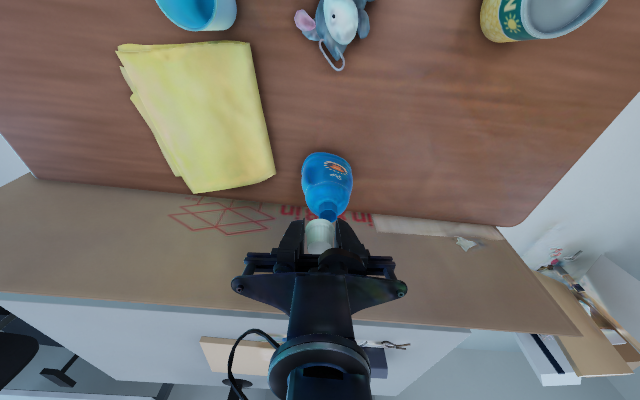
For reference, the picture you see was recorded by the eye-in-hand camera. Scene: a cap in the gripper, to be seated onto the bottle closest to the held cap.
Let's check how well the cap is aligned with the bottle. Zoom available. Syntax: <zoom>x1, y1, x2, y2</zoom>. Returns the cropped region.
<zoom>270, 160, 370, 260</zoom>
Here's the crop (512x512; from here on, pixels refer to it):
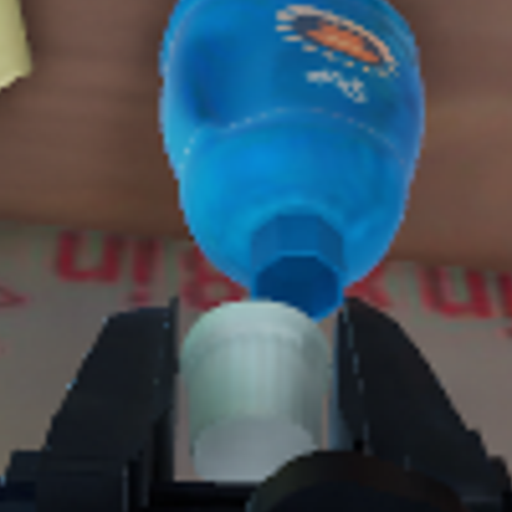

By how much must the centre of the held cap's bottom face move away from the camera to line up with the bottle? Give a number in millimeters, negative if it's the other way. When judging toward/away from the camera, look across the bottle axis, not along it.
+8.5

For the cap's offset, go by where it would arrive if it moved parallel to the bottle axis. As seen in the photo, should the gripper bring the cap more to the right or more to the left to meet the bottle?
It should bring it more to the right.

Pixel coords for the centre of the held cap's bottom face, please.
(255, 352)

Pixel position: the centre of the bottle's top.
(297, 288)

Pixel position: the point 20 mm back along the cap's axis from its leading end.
(255, 439)

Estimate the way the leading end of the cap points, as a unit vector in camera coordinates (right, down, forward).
[0.01, -0.58, 0.81]

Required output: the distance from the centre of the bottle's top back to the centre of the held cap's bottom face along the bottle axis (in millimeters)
28.1 mm

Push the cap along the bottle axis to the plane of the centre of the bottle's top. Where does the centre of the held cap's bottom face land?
(259, 254)
